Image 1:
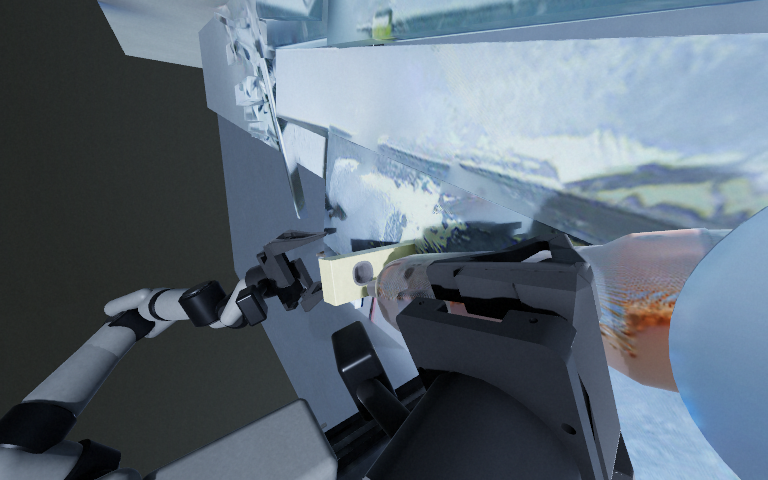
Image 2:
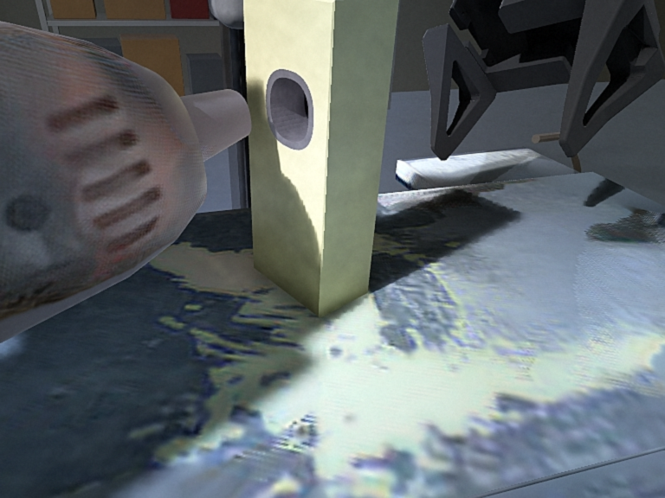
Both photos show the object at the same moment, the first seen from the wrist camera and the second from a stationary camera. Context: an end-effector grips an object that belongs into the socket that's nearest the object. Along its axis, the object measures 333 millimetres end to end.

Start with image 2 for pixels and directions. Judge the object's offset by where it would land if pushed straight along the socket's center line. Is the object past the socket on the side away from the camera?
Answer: Yes
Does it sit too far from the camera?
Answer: Yes.
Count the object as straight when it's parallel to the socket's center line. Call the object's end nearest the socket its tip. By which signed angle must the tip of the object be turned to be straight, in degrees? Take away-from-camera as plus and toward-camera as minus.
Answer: -2°
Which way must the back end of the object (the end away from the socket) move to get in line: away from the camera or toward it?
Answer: Away from the camera
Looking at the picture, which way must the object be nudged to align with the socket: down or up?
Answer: Down
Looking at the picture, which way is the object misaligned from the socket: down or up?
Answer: Up
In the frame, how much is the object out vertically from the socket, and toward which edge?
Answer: 2.3 mm, toward the top edge
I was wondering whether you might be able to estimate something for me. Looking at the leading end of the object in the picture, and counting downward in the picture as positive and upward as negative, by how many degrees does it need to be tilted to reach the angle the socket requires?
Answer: +8°
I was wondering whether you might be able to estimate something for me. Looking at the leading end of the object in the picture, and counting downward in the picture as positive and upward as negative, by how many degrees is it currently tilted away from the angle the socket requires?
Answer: -8°
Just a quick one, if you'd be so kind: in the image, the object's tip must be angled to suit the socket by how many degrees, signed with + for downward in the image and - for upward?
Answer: +8°
